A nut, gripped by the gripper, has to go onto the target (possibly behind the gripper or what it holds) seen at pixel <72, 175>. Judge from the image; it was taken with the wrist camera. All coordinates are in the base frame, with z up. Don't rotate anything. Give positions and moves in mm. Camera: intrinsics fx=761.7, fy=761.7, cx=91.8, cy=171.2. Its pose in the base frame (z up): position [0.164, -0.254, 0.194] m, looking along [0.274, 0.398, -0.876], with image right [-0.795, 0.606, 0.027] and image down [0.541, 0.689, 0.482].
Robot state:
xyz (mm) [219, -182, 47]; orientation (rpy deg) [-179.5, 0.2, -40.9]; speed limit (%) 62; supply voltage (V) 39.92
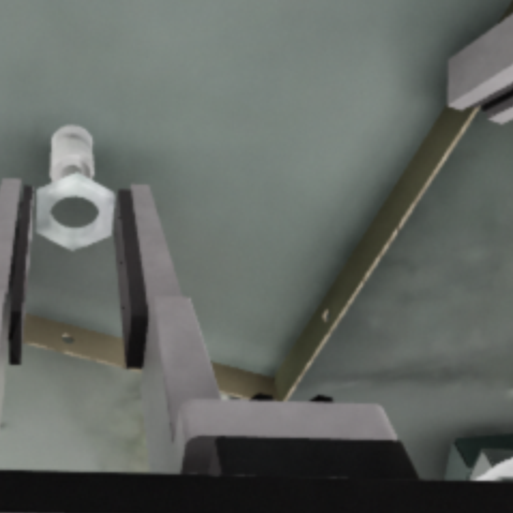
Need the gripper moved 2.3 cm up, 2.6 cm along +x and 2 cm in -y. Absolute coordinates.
[245, -202, 70]
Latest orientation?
[-179.5, 0.2, -40.9]
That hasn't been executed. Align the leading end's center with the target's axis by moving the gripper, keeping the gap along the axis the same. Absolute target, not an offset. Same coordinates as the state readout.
[221, -180, 47]
